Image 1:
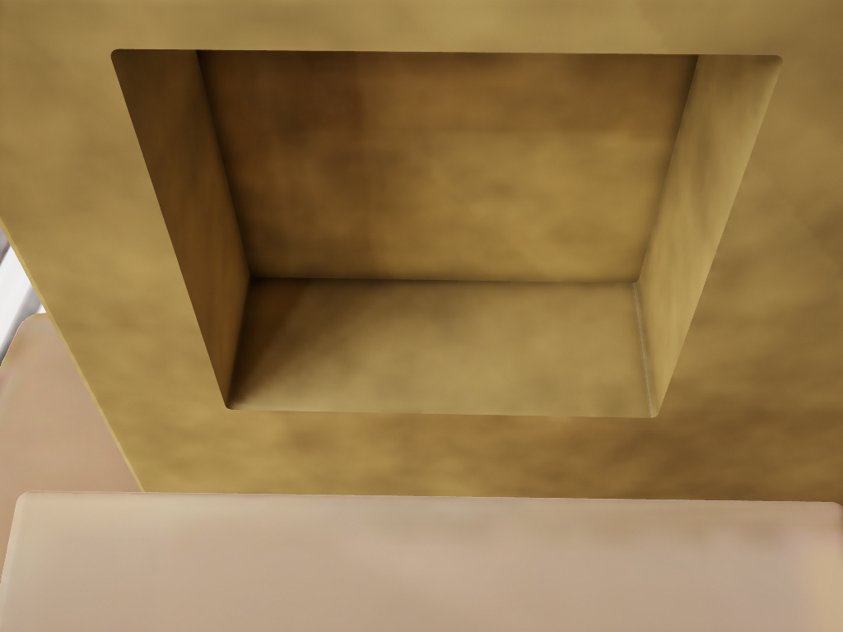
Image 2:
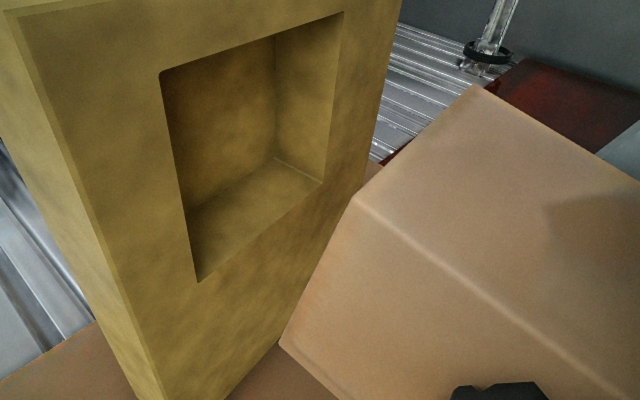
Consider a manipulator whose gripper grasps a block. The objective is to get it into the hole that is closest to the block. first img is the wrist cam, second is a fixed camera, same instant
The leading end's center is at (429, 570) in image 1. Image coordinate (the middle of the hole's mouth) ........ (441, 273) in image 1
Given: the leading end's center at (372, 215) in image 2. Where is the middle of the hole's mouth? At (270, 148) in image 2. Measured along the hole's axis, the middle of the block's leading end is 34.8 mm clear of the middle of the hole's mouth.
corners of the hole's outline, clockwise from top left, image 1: (107, 48), (786, 55), (656, 418), (226, 409)
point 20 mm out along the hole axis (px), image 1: (438, 420)
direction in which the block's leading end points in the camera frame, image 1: [0.02, -0.91, 0.42]
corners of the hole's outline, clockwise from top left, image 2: (157, 72), (344, 10), (322, 183), (197, 284)
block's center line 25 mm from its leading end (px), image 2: (457, 278)
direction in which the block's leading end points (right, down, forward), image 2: [-0.77, -0.59, 0.23]
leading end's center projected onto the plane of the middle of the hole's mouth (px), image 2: (269, 160)
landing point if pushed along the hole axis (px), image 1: (436, 294)
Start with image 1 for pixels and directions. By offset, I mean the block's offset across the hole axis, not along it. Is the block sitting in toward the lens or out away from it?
out
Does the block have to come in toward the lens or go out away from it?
in
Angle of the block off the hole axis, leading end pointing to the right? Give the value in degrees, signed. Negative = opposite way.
-1
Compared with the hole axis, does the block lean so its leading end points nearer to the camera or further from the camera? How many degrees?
nearer, 12 deg
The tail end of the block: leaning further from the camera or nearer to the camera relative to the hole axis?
further
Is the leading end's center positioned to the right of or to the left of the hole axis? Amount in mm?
left, 0.5 mm
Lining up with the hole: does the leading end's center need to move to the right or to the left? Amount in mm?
right, 0.5 mm
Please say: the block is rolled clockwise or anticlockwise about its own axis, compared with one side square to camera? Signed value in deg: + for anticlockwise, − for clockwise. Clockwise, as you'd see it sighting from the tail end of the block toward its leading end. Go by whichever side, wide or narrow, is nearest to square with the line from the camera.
0
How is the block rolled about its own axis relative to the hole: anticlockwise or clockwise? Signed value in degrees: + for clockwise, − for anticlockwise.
0
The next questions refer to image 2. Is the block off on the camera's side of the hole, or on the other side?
the other side
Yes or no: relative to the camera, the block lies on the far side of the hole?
Yes
